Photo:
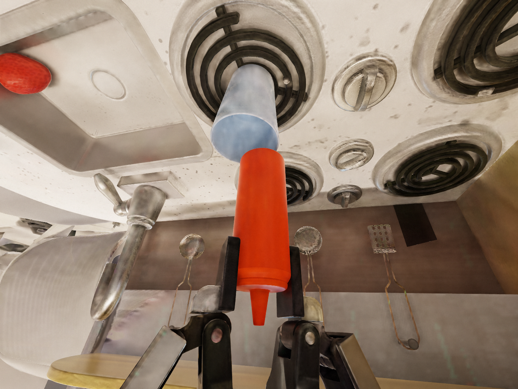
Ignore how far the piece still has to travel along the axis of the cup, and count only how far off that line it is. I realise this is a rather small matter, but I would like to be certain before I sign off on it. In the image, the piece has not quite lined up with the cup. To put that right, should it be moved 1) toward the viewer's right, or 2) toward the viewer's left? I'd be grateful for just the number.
2
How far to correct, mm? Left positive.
14 mm
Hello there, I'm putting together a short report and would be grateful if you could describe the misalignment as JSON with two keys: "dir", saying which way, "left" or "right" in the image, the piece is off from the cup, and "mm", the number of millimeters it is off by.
{"dir": "right", "mm": 14}
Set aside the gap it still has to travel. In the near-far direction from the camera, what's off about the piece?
It's too far from the camera.
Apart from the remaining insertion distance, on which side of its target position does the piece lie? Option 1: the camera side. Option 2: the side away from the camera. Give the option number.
2
